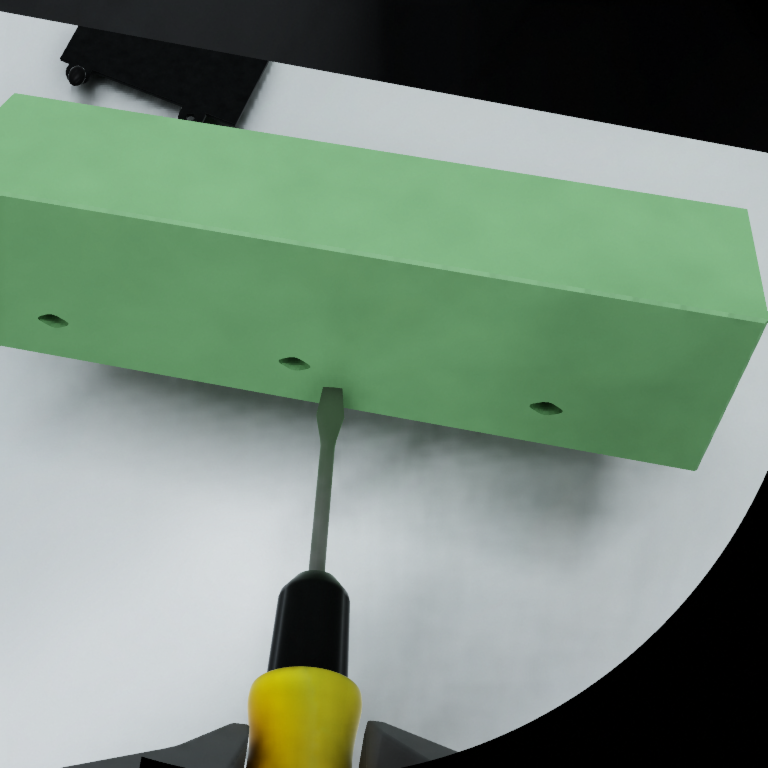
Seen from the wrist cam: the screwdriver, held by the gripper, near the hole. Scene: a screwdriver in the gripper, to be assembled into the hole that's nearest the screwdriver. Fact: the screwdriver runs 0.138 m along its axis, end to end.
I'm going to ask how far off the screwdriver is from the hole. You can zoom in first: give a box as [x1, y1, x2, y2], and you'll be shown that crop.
[230, 280, 440, 490]
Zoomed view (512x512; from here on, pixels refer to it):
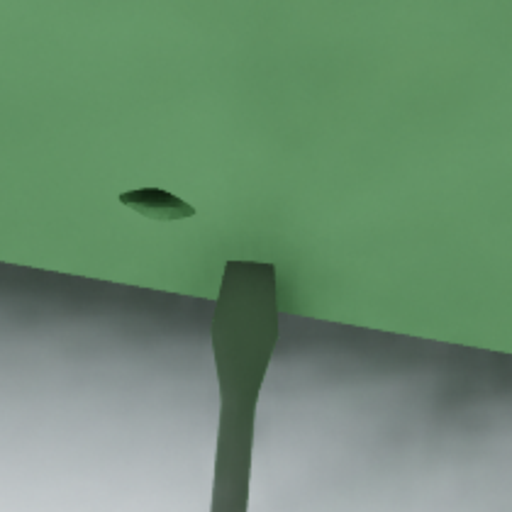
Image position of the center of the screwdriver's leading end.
(250, 263)
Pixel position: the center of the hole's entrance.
(157, 204)
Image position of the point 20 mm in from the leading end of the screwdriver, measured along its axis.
(234, 447)
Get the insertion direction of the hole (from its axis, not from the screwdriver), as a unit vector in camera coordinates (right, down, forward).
[0.18, -0.68, 0.71]
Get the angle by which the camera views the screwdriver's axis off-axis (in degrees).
45.6°
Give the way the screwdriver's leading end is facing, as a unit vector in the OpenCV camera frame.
[0.02, -0.71, 0.71]
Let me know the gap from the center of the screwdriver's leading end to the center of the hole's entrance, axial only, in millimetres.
1.9 mm
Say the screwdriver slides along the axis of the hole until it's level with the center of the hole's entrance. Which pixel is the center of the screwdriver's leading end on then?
(255, 248)
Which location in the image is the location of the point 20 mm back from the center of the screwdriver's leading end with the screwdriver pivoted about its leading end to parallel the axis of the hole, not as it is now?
(194, 439)
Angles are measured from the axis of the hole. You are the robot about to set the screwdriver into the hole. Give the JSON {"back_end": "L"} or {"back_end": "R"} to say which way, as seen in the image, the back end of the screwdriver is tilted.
{"back_end": "R"}
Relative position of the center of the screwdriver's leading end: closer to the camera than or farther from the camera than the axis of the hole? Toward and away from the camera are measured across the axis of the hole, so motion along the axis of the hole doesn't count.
farther
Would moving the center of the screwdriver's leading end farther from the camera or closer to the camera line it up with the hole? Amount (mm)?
closer, 1.1 mm
